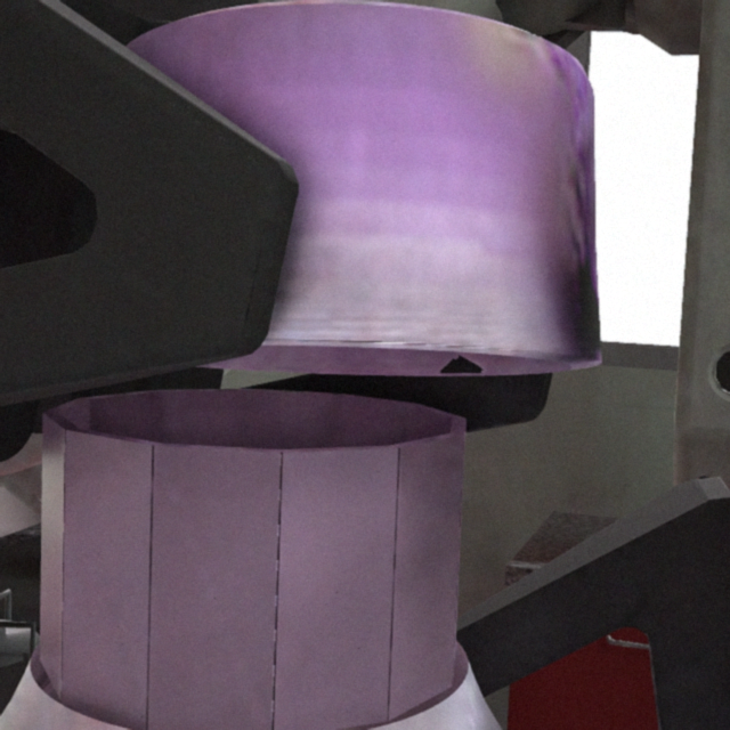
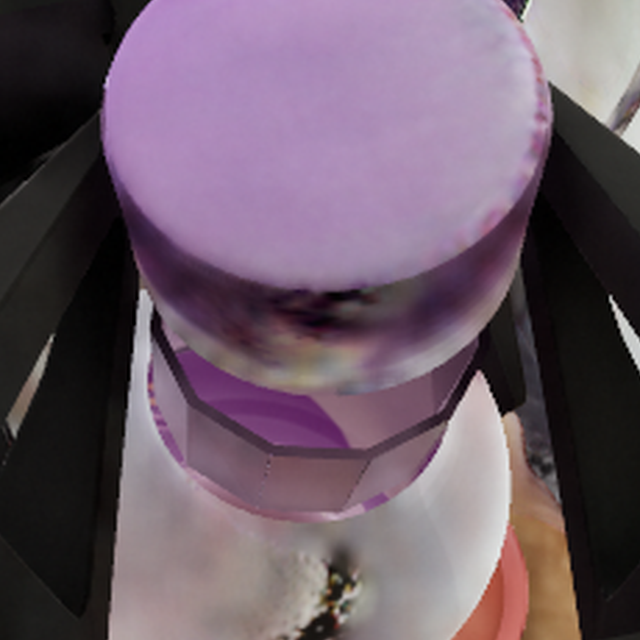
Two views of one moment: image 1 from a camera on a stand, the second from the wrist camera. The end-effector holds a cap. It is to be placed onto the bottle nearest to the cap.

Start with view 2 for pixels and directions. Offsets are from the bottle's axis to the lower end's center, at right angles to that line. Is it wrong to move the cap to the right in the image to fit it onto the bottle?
No
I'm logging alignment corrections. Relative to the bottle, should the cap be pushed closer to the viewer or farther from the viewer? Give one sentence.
It should be pushed closer to the viewer.
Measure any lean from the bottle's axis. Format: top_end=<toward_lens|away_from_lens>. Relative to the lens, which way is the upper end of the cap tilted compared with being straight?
top_end=toward_lens
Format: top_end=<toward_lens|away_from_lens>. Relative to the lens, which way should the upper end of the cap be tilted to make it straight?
top_end=away_from_lens
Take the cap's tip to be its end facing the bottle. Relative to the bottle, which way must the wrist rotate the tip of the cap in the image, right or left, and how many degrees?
Left, 5.9 degrees
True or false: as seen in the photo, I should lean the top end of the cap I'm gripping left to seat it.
False
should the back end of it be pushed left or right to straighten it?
right
